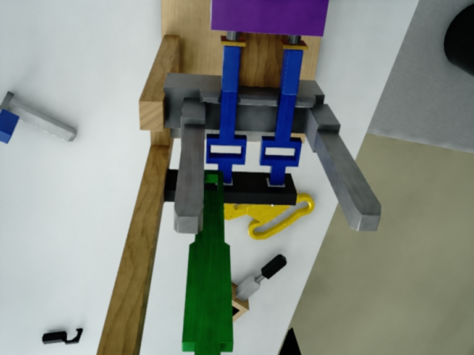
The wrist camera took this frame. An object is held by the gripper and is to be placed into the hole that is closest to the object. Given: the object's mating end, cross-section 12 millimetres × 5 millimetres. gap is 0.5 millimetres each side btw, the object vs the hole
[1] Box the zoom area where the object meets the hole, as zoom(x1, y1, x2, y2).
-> zoom(180, 140, 290, 250)
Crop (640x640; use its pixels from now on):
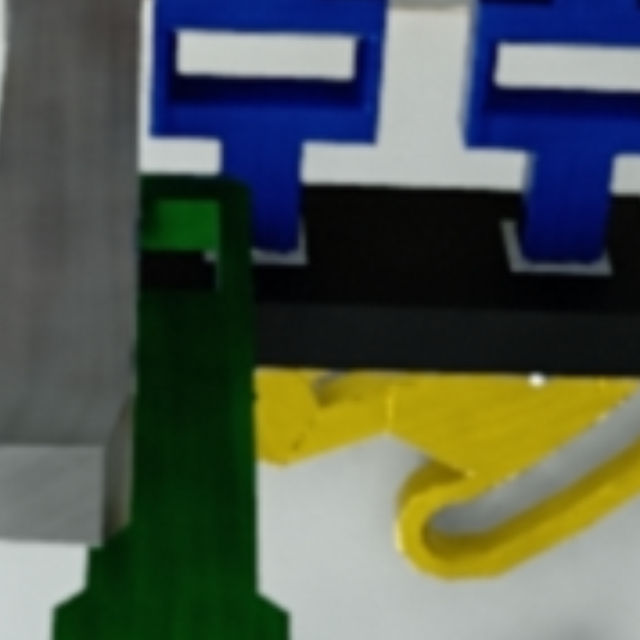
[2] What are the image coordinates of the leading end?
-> (179, 180)
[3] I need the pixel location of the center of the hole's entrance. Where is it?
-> (267, 70)
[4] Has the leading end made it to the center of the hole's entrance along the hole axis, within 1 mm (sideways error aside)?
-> no
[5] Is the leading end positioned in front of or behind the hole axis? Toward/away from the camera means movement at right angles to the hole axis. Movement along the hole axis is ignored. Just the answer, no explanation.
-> in front
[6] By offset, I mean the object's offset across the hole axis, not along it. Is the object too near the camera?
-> Yes
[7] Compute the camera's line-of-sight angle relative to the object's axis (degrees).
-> 32
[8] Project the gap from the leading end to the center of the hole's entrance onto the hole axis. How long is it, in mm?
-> 22.5 mm
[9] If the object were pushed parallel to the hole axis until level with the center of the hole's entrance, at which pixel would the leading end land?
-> (179, 62)
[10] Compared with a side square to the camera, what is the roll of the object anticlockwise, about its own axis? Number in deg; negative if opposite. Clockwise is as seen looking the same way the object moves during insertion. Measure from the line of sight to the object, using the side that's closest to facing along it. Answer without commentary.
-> -1
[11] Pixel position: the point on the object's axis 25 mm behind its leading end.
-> (176, 352)
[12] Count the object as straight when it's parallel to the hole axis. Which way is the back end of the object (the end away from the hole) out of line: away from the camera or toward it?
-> Away from the camera
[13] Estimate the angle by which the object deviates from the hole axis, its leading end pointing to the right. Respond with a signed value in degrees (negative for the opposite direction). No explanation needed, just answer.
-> 1
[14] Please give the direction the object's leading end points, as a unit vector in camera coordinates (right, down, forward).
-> [-0.04, -0.55, 0.83]
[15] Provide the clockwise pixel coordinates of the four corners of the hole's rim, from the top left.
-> (173, 33), (364, 39), (359, 106), (171, 100)
